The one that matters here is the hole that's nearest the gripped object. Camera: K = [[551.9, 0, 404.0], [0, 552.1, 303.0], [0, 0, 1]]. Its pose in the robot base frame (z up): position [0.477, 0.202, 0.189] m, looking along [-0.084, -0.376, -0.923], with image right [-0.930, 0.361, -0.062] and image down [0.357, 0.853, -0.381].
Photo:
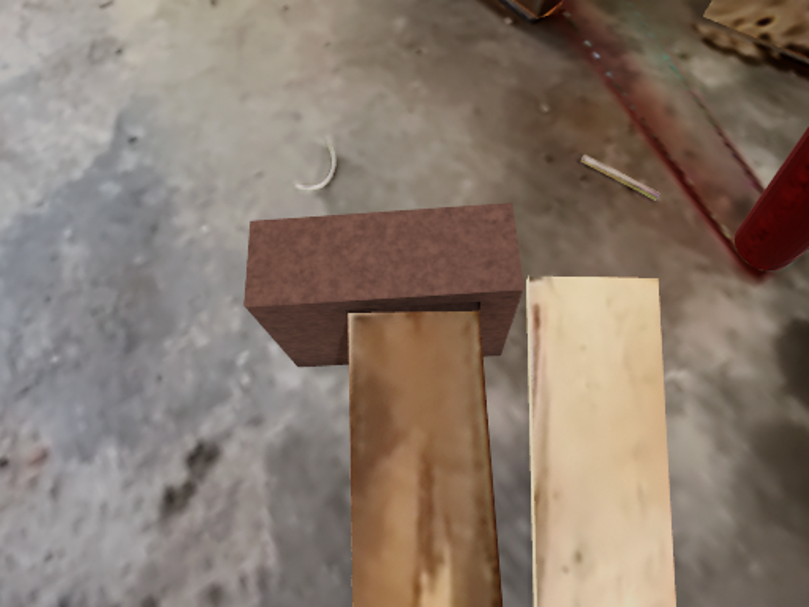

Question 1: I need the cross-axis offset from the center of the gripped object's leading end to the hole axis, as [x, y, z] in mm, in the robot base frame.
[0.0, 0.0, 2.0]

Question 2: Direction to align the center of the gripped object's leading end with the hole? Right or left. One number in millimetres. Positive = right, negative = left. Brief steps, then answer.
Leading end at (413, 314), hole at (413, 310)
Gap along the axis ≈ 0.6 mm
Pushed straight in, it lands at (413, 312)
Its miss has a component of 0.0 px right
Scale that way ≈ 2.9 px/mm
Offset = 0.0 / 2.9 = 0.0 mm
Answer: 0.0

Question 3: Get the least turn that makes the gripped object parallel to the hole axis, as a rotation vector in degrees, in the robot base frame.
[0, 0, 0]

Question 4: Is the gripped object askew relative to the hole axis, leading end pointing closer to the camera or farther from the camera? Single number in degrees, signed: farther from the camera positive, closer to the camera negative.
0

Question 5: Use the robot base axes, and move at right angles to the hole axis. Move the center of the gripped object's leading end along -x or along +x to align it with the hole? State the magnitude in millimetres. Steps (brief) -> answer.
Move right ≈ 0.0 mm, along [-0.95, 0.32, -0.03]
Move farther from the camera ≈ -2.0 mm, along [0.03, -0.01, -1.00]
x: 0.0 × -0.95 + -2.0 × 0.03 = -0.1 mm
Answer: -x, 0.1 mm

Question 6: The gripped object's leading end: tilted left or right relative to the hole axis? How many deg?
0°

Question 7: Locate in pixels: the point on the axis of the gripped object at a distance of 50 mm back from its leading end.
(420, 463)

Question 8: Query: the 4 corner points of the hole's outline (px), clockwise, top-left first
(345, 309), (481, 301), (479, 311), (349, 319)

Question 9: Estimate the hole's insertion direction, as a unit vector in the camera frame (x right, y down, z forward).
[-0.04, -0.92, 0.38]

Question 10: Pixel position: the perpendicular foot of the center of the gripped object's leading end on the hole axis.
(413, 312)
